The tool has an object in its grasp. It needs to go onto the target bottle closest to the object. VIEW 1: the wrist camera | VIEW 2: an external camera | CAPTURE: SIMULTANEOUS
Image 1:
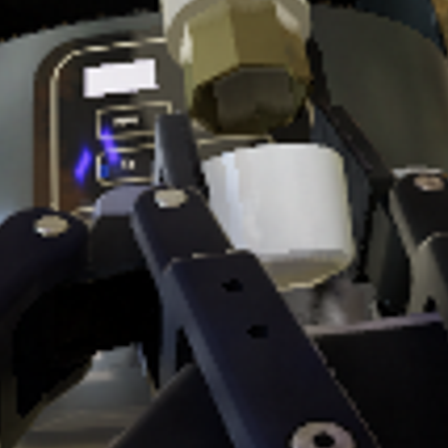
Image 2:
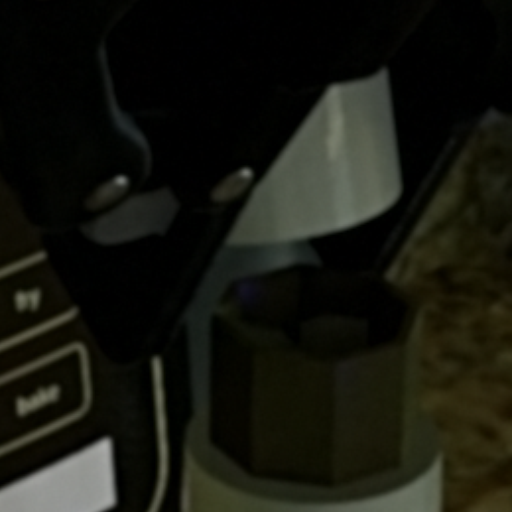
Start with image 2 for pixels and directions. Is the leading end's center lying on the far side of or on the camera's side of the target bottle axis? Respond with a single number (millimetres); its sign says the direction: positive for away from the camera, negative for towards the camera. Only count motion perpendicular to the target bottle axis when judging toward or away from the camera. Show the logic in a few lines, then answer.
Image 2: leading end at (270,200), target bottle at (317,312)
Image 1: leading end at (264,174), target bottle at (251,101)
Let g be the gap along the axis, d the offset away from image 2's camera, and s the offset to the right in image 2
s ≈ -5.8 mm
In image 2 it looks 12.9 mm out along the axis: 0.88 g + 0.47 d = 12.9
In image 1 it looks 0.3 mm across the axis (right is positive): -0.77 d - 0.64 s = 0.3
Solving: g = 12.3 mm, d = 4.4 mm
Answer: 4.4
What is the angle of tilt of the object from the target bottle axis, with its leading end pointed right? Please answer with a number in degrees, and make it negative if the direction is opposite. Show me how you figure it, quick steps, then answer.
Leading end at (270,200)
10 mm back along its center line: (260,119)
If it were straight, that would be at (271,123)
The difference has a component of 11.3 px left
At about 8.63 px/mm, that's 11.3 / 8.63 = 1.3 mm
Its back end leans asin(1.3 / 10) = 7° that way, so its leading end points right
Answer: 7
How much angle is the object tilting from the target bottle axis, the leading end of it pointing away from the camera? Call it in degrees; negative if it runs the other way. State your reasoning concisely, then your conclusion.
Leading end at (270,200)
10 mm back along its center line: (260,119)
If it were straight, that would be at (271,123)
The difference has a component of 5.5 px away from the camera
At about 3.69 px/mm, that's 5.5 / 3.69 = 1.5 mm
Its back end leans asin(1.5 / 10) = 9° that way, so its leading end points towards the camera
Answer: -9
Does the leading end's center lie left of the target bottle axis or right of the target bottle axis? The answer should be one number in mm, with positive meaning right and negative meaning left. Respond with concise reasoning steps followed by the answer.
Leading end at (270,200), target bottle at (317,312)
Gap along the axis ≈ 12.3 mm
Pushed straight on, it lands at (268,293)
Its miss has a component of 49.1 px left
Scale that way ≈ 8.46 px/mm
Offset = 49.1 / 8.46 = 5.8 mm
Answer: -5.8
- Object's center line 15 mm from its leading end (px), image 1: (273,249)
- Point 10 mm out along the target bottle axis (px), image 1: (258,144)
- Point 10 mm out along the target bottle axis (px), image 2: (319,236)
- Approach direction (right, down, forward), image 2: [-0.01, 0.86, 0.51]
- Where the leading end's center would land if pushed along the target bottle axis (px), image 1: (256,121)
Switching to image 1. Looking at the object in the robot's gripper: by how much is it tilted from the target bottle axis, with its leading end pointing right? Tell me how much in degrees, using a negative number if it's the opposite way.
2
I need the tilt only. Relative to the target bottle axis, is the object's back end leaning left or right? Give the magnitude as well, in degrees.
Left, 2°
